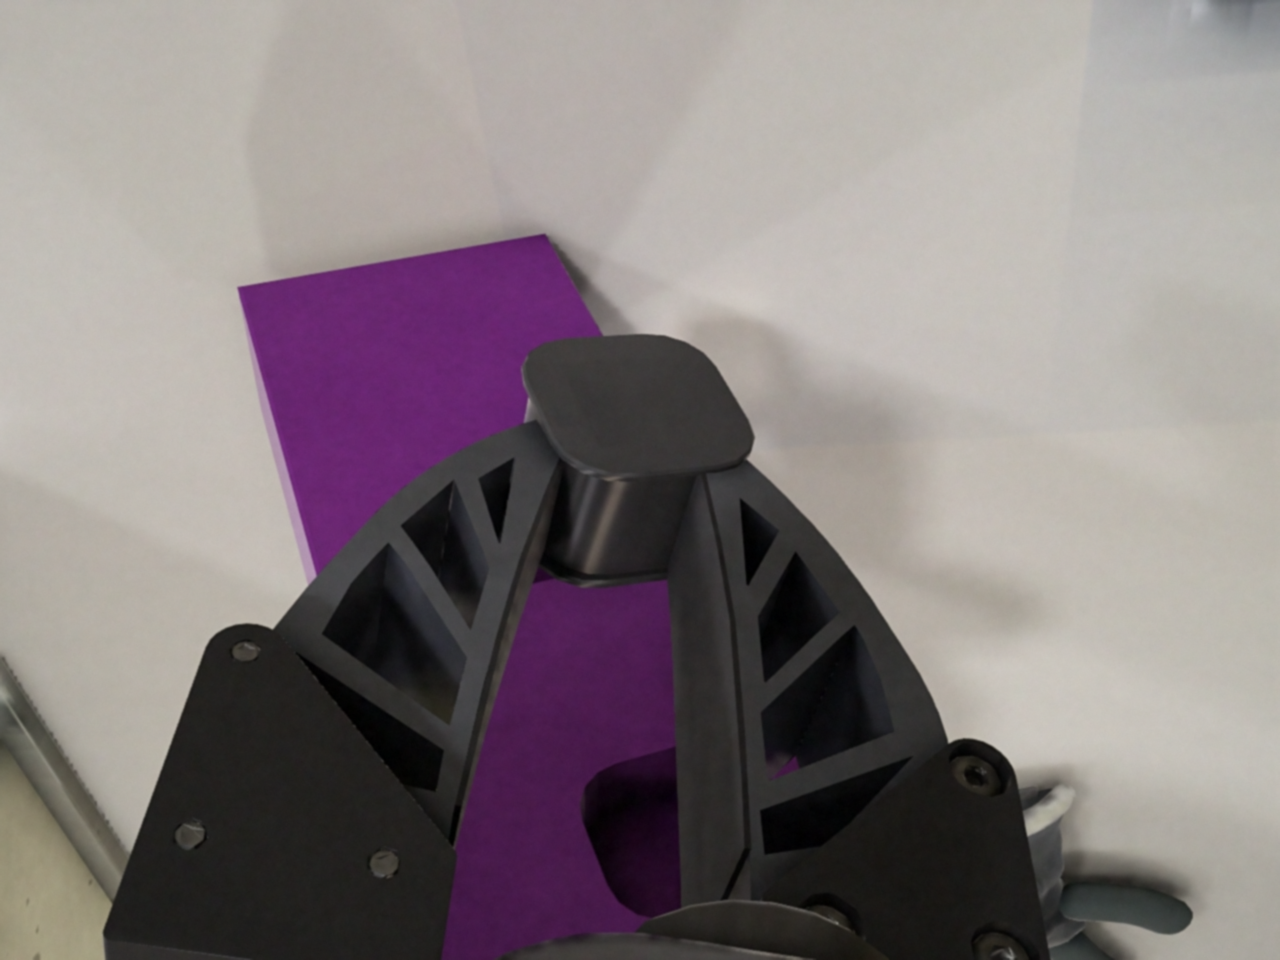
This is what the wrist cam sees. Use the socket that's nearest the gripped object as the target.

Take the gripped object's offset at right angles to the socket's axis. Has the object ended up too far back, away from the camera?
Yes

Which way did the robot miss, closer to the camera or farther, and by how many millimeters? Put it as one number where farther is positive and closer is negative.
+18 mm

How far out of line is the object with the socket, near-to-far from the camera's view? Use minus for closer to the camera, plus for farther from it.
+18 mm

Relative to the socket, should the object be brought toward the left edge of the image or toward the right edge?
It should be brought toward the right edge.

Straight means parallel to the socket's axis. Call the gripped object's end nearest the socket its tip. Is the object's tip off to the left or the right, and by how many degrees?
The left, 9°

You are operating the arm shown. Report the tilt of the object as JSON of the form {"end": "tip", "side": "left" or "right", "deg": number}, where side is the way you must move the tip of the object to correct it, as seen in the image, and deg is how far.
{"end": "tip", "side": "right", "deg": 9}

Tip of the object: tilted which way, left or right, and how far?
9° to the left

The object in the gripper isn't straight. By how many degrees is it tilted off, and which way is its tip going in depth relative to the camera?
2°, tip toward the camera
